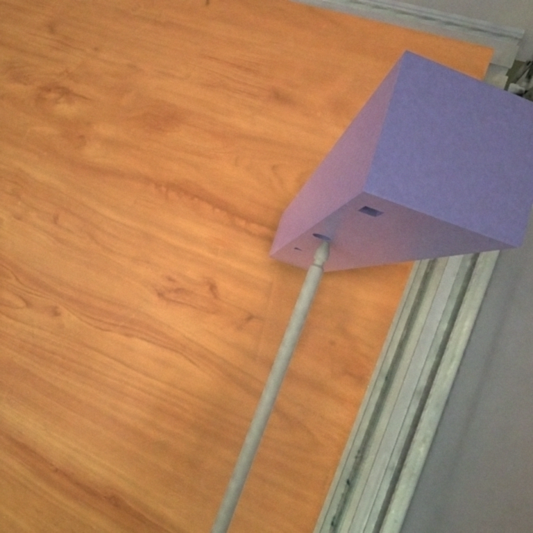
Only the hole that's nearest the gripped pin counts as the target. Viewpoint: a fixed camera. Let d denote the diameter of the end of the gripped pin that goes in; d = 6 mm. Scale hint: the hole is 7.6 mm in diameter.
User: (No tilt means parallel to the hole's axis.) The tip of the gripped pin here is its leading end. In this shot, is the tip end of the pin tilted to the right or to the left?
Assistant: It's tilted to the right.
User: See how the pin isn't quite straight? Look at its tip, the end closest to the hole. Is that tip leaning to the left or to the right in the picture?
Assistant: Right
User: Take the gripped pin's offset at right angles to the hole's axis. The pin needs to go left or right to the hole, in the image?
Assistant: Left
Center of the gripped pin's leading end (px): (326,242)
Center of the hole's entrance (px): (321,236)
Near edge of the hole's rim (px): (322,234)
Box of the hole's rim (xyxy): [312, 233, 330, 240]
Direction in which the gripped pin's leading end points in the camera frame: [0.36, -0.93, 0.08]
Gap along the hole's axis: 0.0002 m
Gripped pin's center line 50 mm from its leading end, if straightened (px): (290,358)
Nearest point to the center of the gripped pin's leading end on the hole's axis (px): (321,237)
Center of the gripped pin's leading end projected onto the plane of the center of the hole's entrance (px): (326,241)
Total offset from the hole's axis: 0.0064 m
